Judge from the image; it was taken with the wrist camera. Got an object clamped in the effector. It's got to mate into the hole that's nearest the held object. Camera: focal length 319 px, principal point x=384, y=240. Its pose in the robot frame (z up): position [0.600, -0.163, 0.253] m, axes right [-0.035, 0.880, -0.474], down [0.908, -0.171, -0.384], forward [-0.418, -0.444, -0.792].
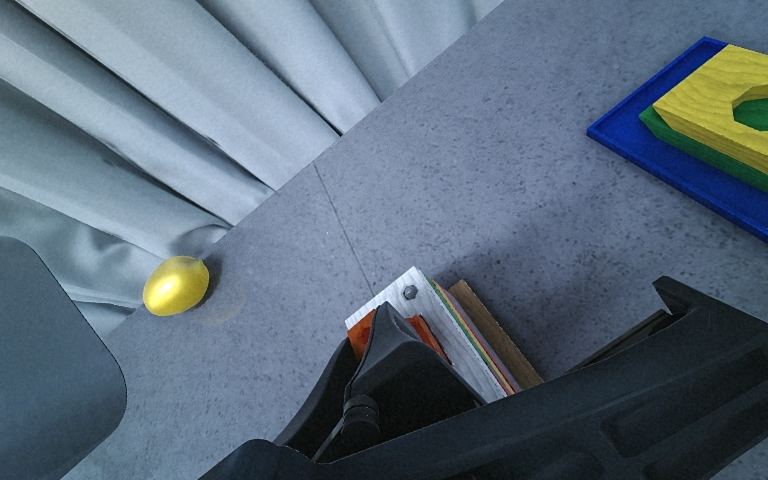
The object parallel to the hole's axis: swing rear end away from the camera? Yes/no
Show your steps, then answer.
Leading end at x=414, y=358
30 mm back along its center line: x=380, y=341
If it were straight, that would be at x=387, y=352
The difference has a component of 9.2 px away from the camera
At about 1.96 px/mm, that's 9.2 / 1.96 = 4.7 mm
Its rear end leans asin(4.7 / 30) = 9° that way, so its leading end points towards the camera
=> No

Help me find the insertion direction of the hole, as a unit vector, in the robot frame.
[0.00, 0.00, -1.00]

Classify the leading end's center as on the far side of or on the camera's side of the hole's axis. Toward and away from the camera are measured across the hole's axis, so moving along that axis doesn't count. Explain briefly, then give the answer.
Leading end at x=414, y=358, hole at x=412, y=354
Gap along the axis ≈ 4.6 mm
Pushed straight in, it lands at x=417, y=359
Its miss has a component of 6.2 px towards the camera
Scale that way ≈ 1.75 px/mm
Offset = 6.2 / 1.75 = 3.5 mm
=> Camera's side

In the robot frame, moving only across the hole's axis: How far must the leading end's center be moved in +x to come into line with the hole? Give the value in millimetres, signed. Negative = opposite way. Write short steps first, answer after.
Move down in the image ≈ -1.8 mm, along [0.98, -0.21, 0.00]
Move away from the camera ≈ 3.6 mm, along [-0.21, -0.98, 0.00]
x: -1.8 × 0.98 + 3.6 × -0.21 = -2.5 mm
=> -2.5

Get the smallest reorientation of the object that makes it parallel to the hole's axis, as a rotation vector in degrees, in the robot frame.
[-7, 9, 0]

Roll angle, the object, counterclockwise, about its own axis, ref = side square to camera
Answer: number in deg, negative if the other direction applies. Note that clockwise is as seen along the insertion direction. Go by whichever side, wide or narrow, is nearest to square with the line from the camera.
-32

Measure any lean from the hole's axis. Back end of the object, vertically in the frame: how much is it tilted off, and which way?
7°, up

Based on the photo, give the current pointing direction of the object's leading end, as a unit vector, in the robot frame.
[0.16, 0.13, -0.98]

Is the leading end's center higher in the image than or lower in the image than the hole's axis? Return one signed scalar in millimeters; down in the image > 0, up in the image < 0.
1.8

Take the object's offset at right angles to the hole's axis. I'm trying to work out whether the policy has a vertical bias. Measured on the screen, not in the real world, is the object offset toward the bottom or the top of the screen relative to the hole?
Bottom
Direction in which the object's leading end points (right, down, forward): [0.57, 0.50, 0.65]
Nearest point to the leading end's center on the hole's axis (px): x=408, y=353
